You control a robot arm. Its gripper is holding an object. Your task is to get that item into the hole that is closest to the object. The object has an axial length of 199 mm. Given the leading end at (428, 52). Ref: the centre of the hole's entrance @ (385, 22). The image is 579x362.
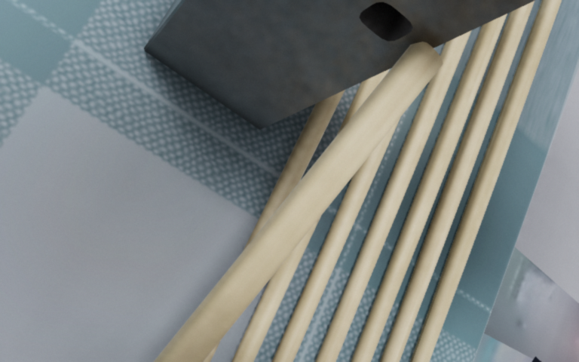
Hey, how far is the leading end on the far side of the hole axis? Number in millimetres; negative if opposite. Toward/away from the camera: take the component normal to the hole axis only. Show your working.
Leading end at (428, 52), hole at (385, 22)
Gap along the axis ≈ 1.0 mm
Pushed straight in, it lands at (430, 48)
Its miss has a component of 6.5 px further from the camera
Scale that way ≈ 3.75 px/mm
Offset = 6.5 / 3.75 = 1.7 mm
Answer: 1.7
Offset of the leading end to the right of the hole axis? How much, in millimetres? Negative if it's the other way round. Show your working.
Leading end at (428, 52), hole at (385, 22)
Gap along the axis ≈ 1.0 mm
Pushed straight in, it lands at (430, 48)
Its miss has a component of 51.1 px to the right
Scale that way ≈ 5.98 px/mm
Offset = 51.1 / 5.98 = 8.5 mm
Answer: 8.5
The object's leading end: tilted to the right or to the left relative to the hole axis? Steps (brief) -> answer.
Leading end at (428, 52)
50 mm back along its center line: (238, 287)
If it were straight, that would be at (309, 330)
The difference has a component of 83.8 px to the left
At about 6.74 px/mm, that's 83.8 / 6.74 = 12.4 mm
Its back end leans asin(12.4 / 50) = 14° that way, so its leading end points to the right
Answer: right
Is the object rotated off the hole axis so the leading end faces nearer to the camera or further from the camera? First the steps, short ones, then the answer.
If it were straight, the object would be seen about 54° from end-on
It's seen about 65° from end-on
Its back end leans 65 - 54 = 11° further from the camera, so its leading end points nearer to the camera
Answer: nearer
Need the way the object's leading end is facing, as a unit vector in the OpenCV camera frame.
[0.63, -0.77, 0.12]
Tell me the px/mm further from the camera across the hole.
3.8
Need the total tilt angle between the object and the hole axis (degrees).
18
